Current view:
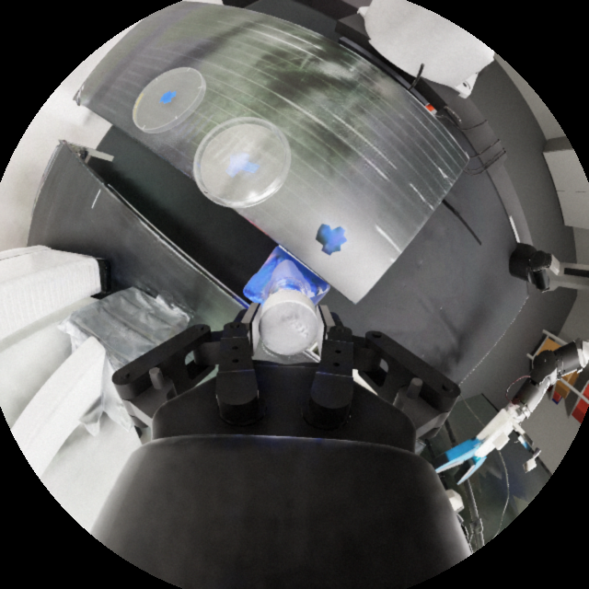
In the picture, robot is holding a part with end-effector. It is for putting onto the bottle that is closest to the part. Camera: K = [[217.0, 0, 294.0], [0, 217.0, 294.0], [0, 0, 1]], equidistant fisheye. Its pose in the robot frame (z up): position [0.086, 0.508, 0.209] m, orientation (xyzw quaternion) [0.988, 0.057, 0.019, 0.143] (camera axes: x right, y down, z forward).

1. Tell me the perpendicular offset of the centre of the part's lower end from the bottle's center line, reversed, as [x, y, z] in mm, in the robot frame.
[0.5, -3.1, 0.0]

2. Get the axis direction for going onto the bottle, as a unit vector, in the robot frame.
[0.00, 0.00, -1.00]
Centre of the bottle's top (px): (289, 305)
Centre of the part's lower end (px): (288, 315)
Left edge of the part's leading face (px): (261, 315)
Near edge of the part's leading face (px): (288, 289)
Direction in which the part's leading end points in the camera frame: [-0.02, -0.30, 0.95]
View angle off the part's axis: 23 degrees
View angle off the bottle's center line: 20 degrees

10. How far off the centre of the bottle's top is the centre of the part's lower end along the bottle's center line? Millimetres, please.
Can't tell exactly from this far: roughly 14 to 34 mm. A closer look would settle it.
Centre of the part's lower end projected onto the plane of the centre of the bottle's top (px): (288, 302)
